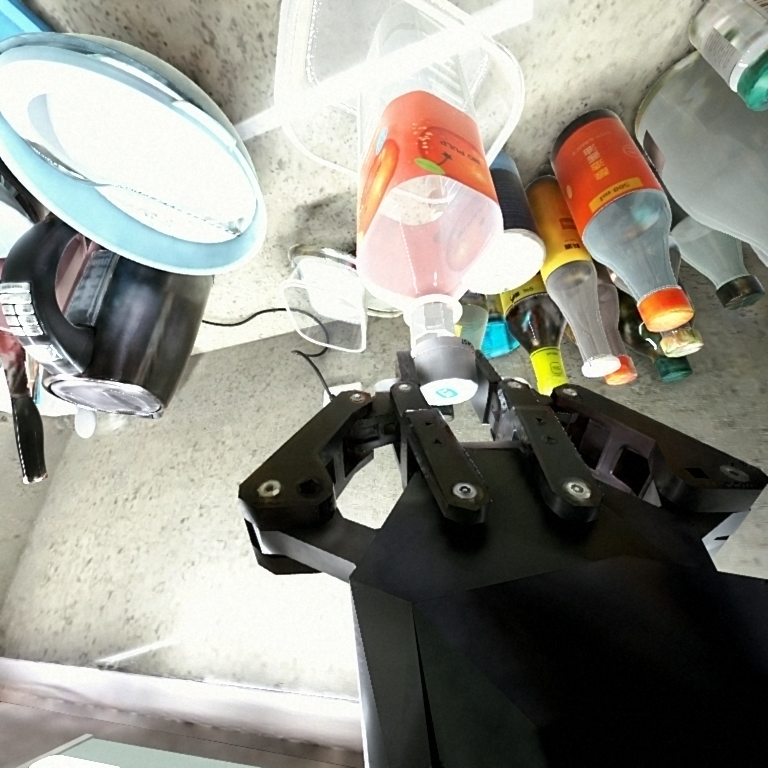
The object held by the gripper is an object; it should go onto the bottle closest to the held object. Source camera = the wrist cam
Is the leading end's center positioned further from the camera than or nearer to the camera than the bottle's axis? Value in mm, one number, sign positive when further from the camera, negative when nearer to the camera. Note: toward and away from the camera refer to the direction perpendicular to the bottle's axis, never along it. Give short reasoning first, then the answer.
Leading end at [441, 353], bottle at [433, 342]
Gap along the axis ≈ 15.0 mm
Pushed straight on, it lands at [438, 328]
Its miss has a component of 14.0 px nearer to the camera
Scale that way ≈ 1.03 px/mm
Offset = 14.0 / 1.03 = 13.6 mm
=> -13.6
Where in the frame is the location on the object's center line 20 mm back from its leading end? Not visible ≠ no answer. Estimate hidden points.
[446, 389]
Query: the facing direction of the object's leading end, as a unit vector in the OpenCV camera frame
[-0.04, -0.90, 0.43]
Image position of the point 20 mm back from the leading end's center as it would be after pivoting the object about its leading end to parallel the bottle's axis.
[445, 389]
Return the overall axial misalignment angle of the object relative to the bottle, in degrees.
1 degree
